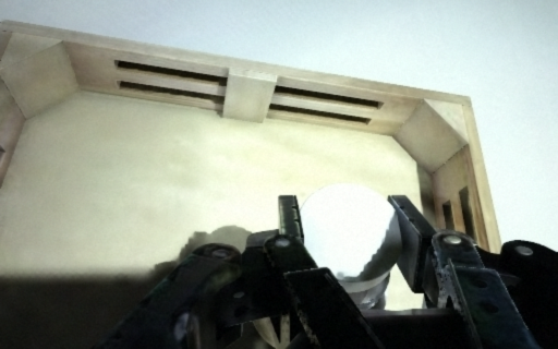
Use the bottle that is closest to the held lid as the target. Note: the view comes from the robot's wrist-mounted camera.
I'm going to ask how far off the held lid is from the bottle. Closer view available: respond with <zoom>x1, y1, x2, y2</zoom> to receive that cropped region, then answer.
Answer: <zoom>230, 130, 440, 340</zoom>
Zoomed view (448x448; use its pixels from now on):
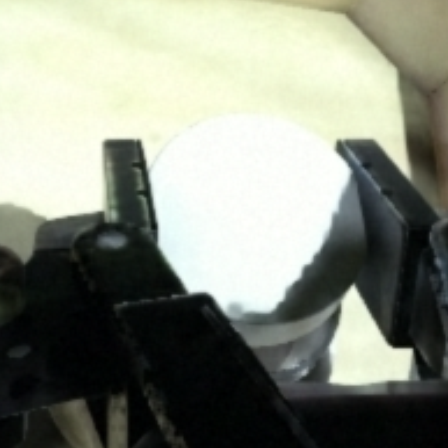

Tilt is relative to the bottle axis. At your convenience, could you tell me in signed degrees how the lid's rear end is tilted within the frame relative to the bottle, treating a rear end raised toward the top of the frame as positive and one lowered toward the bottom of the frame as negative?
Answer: +5°

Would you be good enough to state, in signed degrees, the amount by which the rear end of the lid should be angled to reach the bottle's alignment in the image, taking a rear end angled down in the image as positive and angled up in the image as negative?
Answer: +5°

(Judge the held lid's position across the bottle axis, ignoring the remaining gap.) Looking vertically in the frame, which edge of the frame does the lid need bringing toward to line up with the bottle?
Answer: The bottom edge

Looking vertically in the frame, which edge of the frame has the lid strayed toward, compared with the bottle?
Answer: The top edge

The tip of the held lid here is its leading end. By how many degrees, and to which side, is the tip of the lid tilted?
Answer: 10° to the right

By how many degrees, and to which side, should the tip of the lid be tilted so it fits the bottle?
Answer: 10° to the left

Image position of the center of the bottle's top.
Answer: [256, 285]

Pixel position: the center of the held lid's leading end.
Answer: [244, 236]

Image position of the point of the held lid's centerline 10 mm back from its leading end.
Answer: [253, 214]

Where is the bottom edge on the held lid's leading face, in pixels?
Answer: [254, 346]

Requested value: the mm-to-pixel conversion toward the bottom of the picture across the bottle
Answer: 5.3

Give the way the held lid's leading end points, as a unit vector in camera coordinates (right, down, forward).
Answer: [-0.02, 0.52, 0.86]

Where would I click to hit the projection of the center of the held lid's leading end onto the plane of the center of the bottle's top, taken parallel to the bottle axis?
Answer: [230, 249]

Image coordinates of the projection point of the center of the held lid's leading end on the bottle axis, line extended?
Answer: [272, 274]

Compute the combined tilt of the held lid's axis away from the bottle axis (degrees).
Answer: 11 deg
